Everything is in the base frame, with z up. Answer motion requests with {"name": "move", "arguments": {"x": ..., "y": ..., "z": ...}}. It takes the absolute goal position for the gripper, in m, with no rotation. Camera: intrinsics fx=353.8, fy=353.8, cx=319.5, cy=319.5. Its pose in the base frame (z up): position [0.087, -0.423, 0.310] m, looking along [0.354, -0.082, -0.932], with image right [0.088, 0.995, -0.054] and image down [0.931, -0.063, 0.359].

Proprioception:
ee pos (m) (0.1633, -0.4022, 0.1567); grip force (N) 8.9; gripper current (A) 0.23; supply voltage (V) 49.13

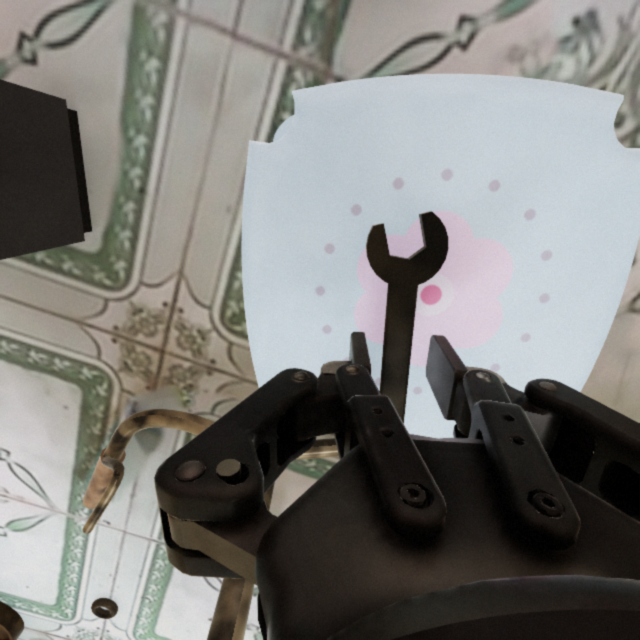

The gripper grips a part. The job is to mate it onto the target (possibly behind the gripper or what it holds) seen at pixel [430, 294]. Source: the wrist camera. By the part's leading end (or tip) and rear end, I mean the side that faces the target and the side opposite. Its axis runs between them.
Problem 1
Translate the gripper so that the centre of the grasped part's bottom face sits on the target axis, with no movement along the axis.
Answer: {"name": "move", "arguments": {"x": 0.1414, "y": -0.3779, "z": 0.1567}}
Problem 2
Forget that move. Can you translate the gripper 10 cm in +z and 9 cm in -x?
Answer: {"name": "move", "arguments": {"x": 0.0733, "y": -0.4022, "z": 0.2567}}
